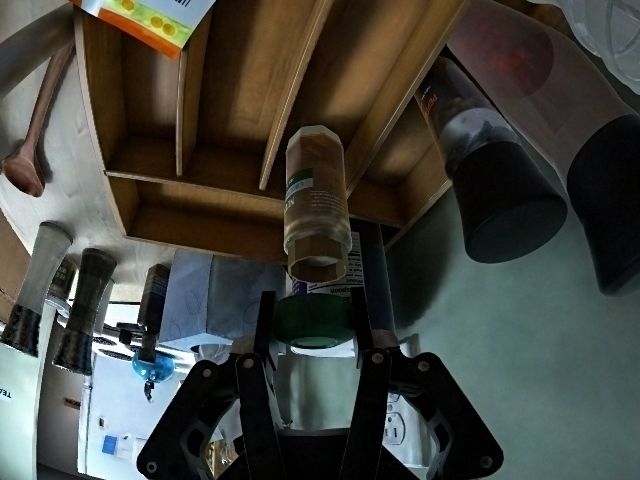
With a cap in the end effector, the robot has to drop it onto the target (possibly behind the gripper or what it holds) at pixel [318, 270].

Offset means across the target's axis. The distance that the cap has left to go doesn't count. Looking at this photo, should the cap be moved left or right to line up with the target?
It should be moved right.
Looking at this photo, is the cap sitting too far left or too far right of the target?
It's sitting too far left.
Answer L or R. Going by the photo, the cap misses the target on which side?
L
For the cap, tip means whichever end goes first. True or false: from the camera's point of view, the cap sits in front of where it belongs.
True
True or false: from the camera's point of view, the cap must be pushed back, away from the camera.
True
